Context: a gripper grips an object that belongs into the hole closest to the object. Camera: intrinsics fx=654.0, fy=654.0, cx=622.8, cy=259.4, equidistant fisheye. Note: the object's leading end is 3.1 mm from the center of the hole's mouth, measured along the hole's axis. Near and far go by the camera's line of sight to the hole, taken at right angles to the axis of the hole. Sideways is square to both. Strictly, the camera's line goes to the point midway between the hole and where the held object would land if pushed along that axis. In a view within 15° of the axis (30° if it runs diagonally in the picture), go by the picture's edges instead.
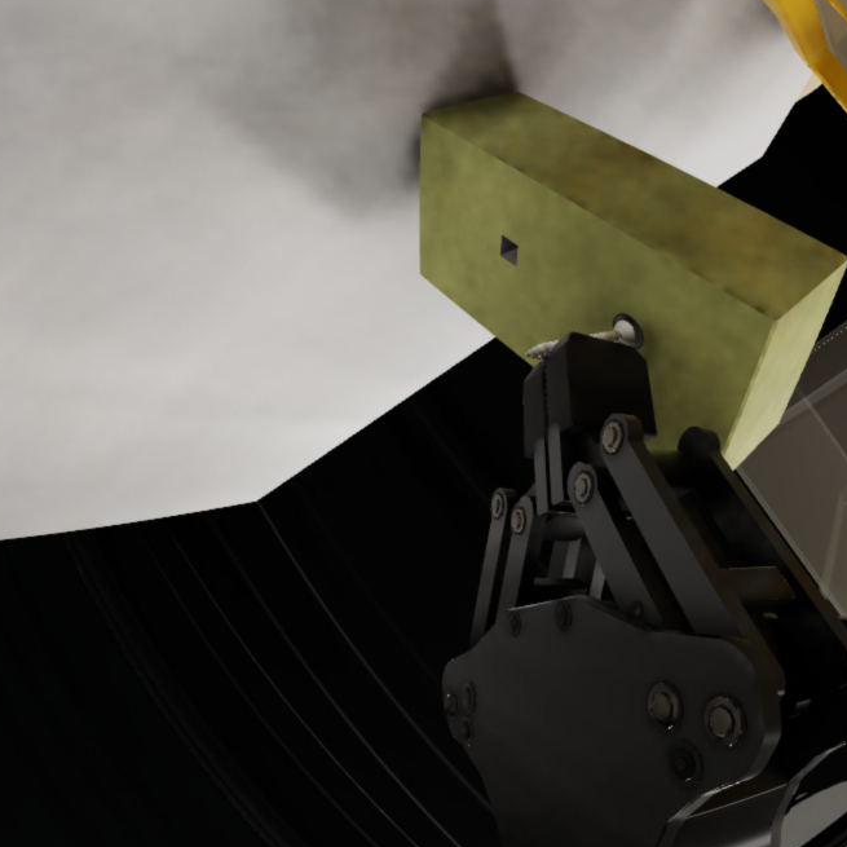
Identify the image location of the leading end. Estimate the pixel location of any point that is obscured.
(625, 335)
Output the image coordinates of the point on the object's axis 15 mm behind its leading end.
(569, 346)
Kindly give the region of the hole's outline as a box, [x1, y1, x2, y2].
[613, 314, 642, 348]
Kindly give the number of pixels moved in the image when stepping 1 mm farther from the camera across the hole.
3.1
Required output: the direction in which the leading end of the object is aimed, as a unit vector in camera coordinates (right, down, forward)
[0.72, -0.06, 0.69]
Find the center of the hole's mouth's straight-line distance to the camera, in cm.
14.0 cm
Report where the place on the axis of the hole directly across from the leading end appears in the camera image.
(618, 337)
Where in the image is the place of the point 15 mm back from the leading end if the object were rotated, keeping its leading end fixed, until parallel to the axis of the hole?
(575, 366)
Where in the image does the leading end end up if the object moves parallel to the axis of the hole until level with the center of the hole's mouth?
(635, 330)
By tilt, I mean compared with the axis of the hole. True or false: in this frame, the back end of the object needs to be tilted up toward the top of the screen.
False
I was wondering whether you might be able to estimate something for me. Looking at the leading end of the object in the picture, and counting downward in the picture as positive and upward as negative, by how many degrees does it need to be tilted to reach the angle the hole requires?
-15°
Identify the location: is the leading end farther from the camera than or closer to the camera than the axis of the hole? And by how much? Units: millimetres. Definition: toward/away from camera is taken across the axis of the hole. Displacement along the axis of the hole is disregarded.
2.3 mm closer
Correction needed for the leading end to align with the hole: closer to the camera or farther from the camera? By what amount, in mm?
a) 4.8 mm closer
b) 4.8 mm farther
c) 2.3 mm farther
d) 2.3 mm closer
c
